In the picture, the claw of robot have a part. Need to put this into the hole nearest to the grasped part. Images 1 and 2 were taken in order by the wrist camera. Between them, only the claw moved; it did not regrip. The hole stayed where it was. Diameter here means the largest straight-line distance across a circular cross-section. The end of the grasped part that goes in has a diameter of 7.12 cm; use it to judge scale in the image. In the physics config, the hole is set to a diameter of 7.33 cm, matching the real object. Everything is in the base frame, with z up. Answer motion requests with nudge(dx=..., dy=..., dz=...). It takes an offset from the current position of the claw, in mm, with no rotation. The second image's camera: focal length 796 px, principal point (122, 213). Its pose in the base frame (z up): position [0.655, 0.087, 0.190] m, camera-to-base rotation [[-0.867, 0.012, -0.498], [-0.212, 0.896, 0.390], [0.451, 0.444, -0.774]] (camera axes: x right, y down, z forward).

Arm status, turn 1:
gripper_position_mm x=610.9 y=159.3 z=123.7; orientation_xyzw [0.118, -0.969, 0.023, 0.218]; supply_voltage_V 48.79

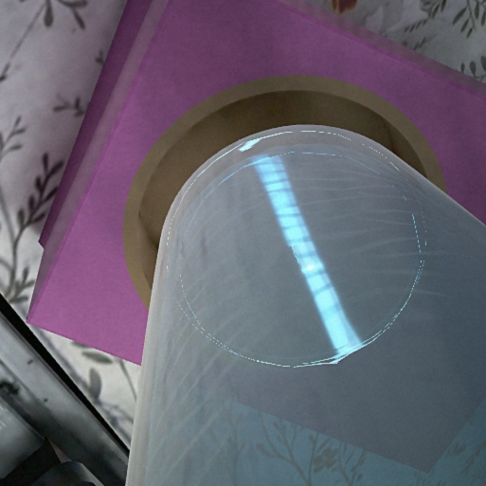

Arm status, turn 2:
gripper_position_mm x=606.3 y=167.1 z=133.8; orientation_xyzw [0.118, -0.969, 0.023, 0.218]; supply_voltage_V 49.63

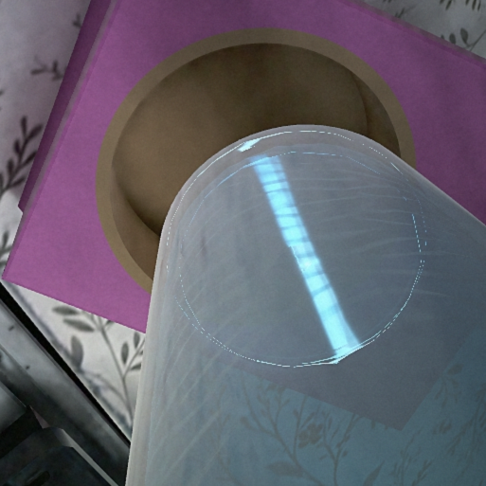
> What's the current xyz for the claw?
x=606.3 y=167.1 z=133.8
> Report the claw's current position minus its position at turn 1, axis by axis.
x=-4.6 y=7.8 z=10.1
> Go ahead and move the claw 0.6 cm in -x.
nudge(dx=-6.0, dy=0.0, dz=0.0)
